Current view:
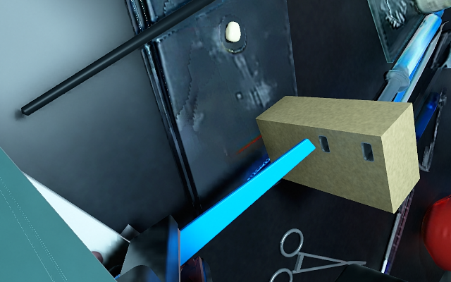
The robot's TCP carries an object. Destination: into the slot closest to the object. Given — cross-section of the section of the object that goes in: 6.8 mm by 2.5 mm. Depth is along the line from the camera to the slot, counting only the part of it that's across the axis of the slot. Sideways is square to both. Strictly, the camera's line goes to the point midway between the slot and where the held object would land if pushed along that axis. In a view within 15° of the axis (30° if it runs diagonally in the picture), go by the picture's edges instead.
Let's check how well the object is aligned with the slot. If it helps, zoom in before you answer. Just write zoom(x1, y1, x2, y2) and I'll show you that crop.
zoom(240, 90, 350, 200)
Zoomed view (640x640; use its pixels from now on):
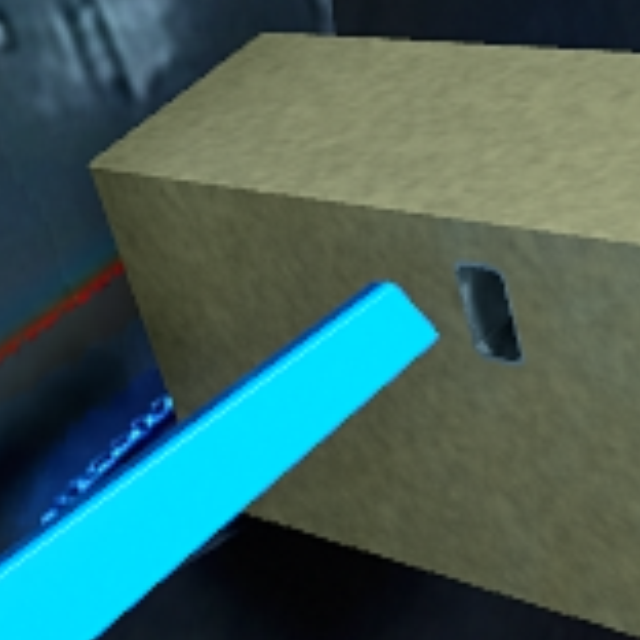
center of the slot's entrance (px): (489, 313)
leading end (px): (412, 304)
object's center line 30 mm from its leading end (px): (102, 553)
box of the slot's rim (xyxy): [457, 265, 520, 360]
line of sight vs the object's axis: 66 degrees
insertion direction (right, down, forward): [0.71, -0.53, 0.47]
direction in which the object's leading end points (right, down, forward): [0.78, -0.58, 0.21]
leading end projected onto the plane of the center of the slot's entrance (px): (462, 258)
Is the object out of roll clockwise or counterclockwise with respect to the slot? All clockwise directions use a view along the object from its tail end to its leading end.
counterclockwise
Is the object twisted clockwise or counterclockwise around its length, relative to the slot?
counterclockwise
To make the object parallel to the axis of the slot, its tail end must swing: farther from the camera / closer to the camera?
closer
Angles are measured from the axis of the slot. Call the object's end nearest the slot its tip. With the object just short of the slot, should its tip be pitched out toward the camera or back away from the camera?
Back away from the camera
